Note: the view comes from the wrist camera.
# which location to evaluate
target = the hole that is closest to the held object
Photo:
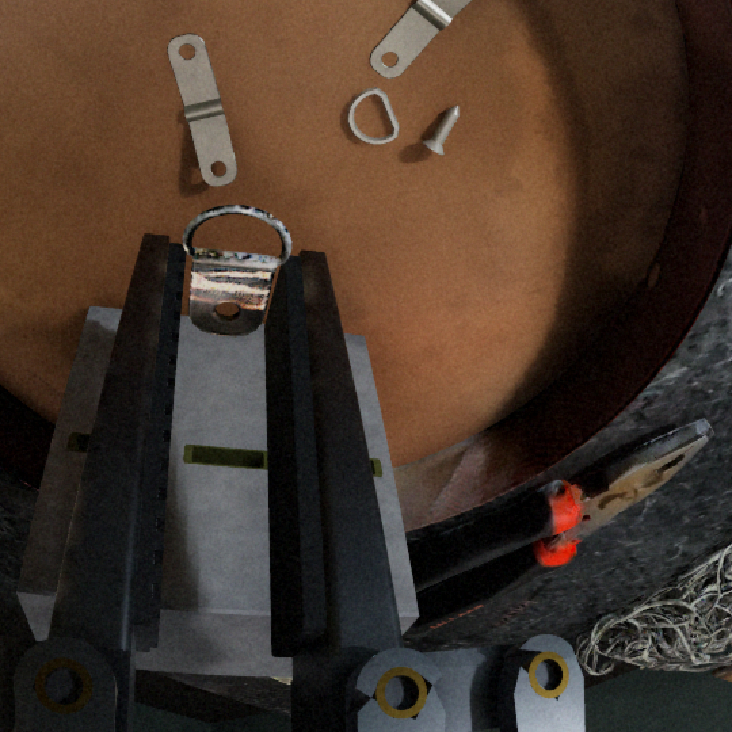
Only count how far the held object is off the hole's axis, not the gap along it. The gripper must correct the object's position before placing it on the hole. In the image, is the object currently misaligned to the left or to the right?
To the left
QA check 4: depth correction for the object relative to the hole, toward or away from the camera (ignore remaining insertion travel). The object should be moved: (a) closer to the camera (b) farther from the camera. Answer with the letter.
a
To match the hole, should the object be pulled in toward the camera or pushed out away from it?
Pulled in
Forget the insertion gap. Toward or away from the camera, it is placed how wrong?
Too far away from the camera
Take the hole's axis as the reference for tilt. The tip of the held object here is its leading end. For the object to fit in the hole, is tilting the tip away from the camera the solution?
No
